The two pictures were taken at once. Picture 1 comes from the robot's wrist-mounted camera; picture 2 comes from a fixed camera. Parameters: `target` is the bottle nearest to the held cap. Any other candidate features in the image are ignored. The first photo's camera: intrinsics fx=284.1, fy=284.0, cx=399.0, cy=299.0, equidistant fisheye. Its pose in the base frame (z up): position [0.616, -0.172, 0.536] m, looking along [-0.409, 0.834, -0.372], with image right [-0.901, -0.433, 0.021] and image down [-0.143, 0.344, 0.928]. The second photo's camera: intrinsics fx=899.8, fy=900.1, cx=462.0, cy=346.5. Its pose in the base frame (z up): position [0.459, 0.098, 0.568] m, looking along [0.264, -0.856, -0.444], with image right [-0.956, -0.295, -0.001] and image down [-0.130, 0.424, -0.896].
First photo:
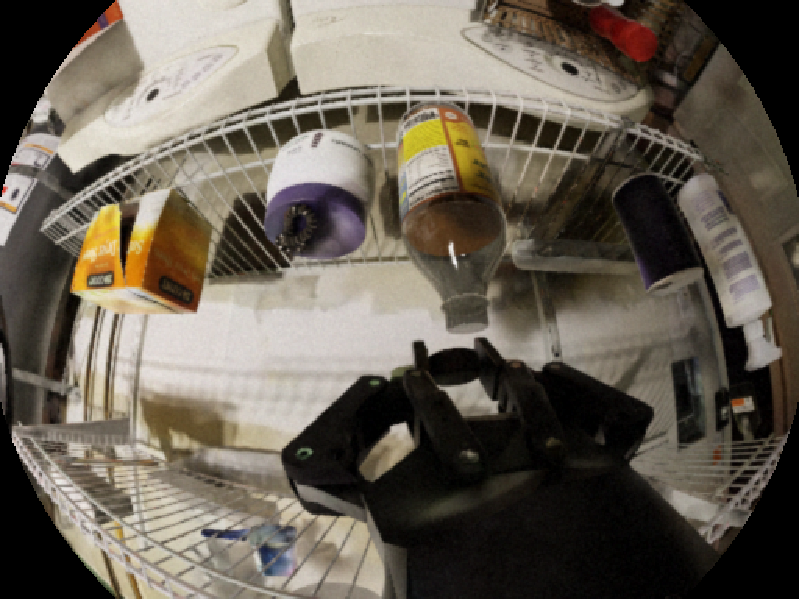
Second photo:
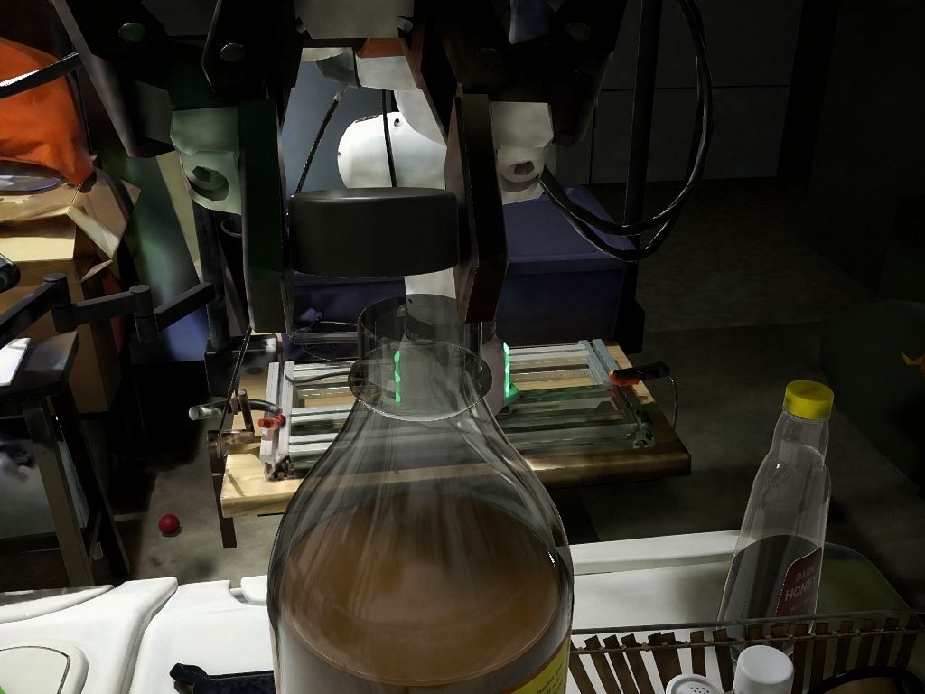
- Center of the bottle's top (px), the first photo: [467, 329]
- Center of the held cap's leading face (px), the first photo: [452, 358]
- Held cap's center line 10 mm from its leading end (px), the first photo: [454, 374]
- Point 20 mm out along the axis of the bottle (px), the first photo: [470, 364]
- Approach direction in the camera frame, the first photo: [-0.02, -0.93, 0.37]
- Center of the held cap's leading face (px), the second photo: [375, 264]
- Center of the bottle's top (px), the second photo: [419, 315]
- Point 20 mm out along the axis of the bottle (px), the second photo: [416, 217]
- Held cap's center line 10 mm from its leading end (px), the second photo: [373, 208]
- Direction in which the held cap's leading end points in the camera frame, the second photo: [0.02, 0.97, 0.24]
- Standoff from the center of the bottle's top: 1.45 cm
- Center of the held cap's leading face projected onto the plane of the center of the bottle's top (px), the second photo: [379, 337]
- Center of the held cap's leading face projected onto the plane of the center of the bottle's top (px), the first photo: [450, 333]
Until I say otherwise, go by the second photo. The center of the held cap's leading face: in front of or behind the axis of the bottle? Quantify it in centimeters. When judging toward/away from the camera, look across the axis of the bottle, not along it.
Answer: 0.91 cm in front
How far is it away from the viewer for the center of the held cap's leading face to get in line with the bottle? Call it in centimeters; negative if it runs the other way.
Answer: +0.91
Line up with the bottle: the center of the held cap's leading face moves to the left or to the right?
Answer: Right
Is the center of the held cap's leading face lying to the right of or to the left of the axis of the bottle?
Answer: Left
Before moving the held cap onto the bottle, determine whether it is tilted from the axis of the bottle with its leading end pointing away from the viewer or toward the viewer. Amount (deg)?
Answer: 12° toward
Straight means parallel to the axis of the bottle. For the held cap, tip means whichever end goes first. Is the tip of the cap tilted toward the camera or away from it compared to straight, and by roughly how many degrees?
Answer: Toward the camera, 12°
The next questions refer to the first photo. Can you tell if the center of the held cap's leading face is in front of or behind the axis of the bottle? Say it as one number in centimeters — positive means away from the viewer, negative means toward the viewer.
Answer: +0.65
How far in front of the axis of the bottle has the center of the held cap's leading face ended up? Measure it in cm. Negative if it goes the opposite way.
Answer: -0.65
